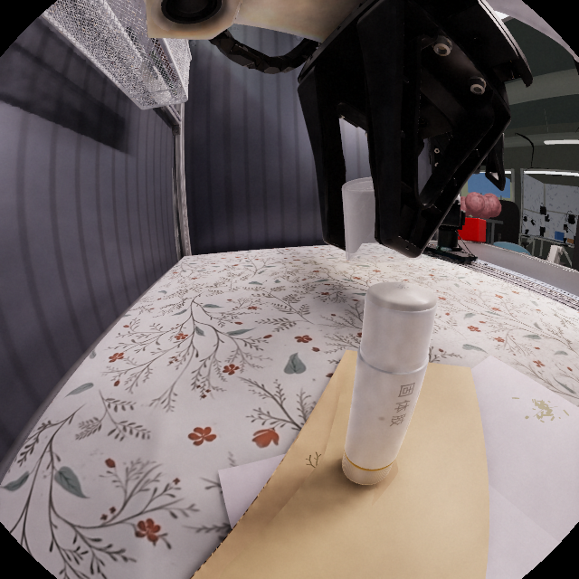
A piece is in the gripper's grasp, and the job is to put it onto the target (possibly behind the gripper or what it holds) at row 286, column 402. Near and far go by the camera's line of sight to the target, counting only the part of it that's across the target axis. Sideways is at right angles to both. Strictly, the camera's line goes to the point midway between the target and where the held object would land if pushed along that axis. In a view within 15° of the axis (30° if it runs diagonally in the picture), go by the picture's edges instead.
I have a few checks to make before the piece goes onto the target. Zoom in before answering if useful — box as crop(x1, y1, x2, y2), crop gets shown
crop(300, 180, 450, 330)
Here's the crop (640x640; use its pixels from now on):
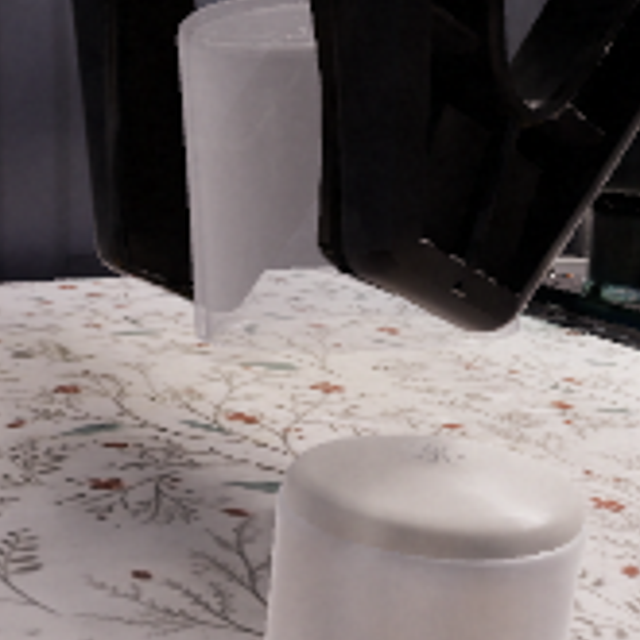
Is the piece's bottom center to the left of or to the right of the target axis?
Left
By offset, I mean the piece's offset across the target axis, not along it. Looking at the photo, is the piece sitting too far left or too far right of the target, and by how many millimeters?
Too far left, 7 mm
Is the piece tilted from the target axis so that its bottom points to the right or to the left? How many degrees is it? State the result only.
5 deg right
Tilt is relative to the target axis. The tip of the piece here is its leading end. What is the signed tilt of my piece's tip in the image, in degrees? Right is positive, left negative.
5°
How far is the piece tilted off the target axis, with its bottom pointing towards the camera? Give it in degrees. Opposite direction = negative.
4
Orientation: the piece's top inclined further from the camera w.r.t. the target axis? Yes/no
Yes
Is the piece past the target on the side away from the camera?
Yes
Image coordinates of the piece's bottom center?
(357, 331)
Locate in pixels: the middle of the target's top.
(438, 453)
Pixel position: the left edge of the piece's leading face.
(199, 335)
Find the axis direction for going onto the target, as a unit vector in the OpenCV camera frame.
[0.03, 0.95, 0.31]
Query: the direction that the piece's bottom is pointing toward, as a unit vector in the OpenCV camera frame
[0.09, 0.97, 0.21]
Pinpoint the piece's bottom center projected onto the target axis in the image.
(446, 361)
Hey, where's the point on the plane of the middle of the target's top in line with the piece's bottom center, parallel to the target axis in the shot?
(352, 413)
